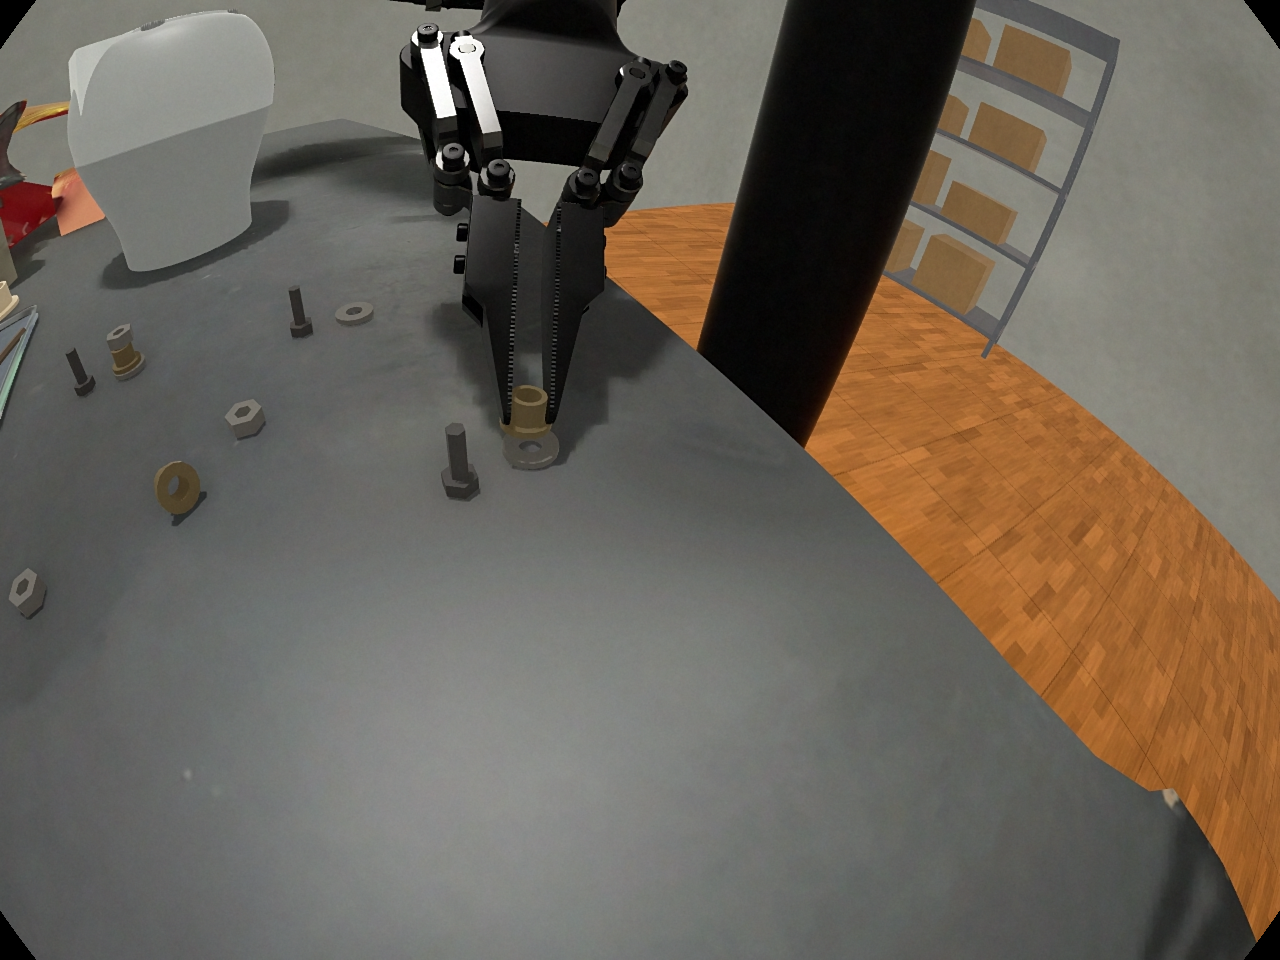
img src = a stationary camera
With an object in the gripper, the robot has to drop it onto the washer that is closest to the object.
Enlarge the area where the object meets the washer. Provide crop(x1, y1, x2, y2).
crop(440, 380, 580, 520)
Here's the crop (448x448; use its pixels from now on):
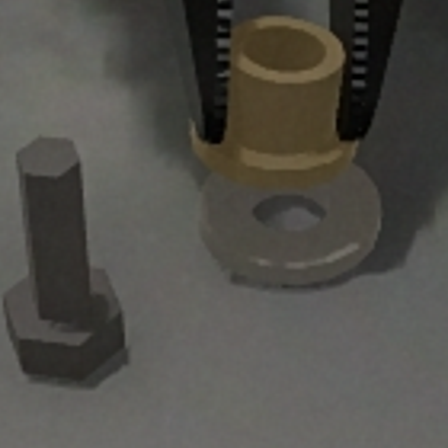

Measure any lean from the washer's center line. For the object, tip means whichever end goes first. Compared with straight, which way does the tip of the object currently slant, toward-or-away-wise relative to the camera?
Toward the camera

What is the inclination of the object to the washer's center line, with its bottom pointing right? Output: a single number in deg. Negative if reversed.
-3.7

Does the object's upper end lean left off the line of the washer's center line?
no

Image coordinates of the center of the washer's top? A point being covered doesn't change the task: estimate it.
(289, 203)

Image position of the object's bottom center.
(273, 140)

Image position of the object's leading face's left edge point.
(190, 133)

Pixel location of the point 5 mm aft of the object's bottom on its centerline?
(279, 90)

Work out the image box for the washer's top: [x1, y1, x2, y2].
[197, 144, 381, 267]

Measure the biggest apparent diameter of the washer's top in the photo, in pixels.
184 px

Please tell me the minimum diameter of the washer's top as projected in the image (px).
122 px

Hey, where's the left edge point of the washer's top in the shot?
(197, 201)

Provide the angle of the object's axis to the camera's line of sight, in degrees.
55.0°

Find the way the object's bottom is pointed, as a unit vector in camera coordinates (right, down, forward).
[-0.22, 0.75, 0.62]

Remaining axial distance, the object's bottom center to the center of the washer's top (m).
0.007 m

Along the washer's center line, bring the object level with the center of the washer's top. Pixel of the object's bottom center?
(271, 202)
